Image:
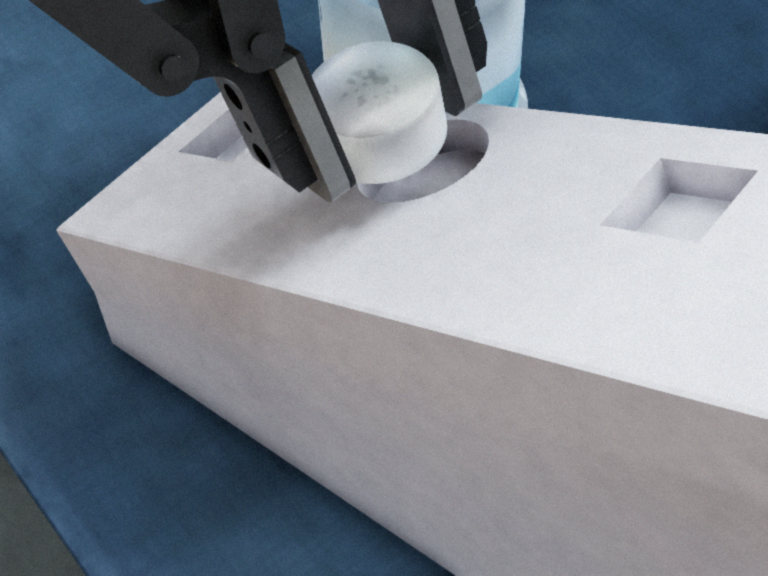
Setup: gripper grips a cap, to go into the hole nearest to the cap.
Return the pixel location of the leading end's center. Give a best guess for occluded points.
[381, 134]
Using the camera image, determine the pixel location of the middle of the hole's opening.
[422, 159]
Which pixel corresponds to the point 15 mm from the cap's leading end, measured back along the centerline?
[370, 86]
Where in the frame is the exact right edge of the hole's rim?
[486, 132]
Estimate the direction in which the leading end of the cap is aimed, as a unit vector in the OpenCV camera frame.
[0.16, 0.60, 0.78]
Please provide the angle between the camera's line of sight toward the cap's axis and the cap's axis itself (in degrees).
45°
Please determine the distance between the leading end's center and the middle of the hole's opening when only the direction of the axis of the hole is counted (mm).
12 mm
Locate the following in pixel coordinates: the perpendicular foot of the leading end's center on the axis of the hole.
[405, 118]
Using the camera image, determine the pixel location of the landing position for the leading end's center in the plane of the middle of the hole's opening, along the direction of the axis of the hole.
[399, 175]
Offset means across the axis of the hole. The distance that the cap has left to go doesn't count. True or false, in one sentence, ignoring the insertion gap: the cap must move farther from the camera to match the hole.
True, it must move farther from the camera.
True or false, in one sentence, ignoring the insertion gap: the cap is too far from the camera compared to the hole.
False, it is not too far from the camera.
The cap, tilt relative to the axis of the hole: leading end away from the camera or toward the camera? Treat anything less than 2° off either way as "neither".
away
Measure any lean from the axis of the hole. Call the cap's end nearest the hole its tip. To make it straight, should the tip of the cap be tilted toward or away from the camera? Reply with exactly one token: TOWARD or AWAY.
TOWARD
